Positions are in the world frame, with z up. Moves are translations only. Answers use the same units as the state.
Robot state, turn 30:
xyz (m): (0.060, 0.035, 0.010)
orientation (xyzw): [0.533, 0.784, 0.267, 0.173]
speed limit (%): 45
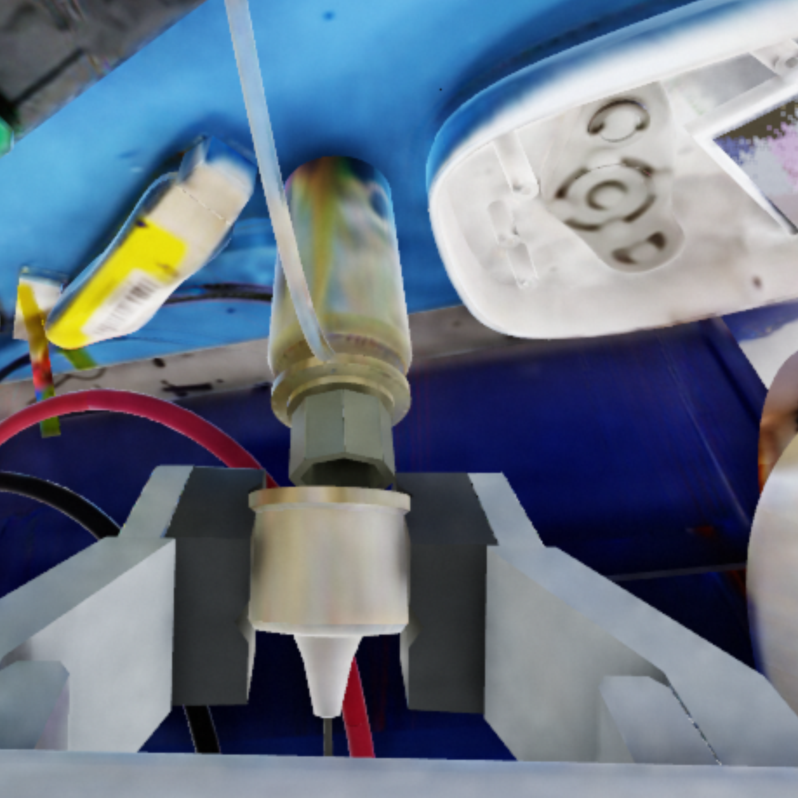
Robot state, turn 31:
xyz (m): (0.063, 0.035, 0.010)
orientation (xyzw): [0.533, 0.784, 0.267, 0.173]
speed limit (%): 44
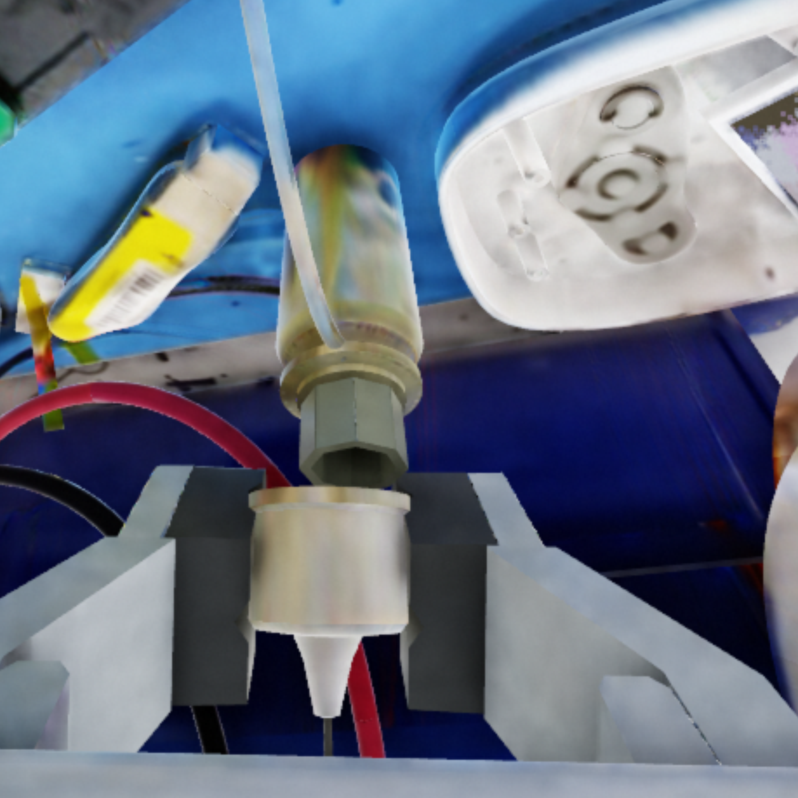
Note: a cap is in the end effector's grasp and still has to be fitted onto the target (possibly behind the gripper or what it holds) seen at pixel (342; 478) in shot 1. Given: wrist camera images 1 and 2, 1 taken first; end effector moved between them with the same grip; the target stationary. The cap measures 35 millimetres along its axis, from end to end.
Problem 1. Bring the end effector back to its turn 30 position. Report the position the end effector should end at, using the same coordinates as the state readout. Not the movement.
(0.060, 0.035, 0.010)
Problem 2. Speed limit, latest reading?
44%
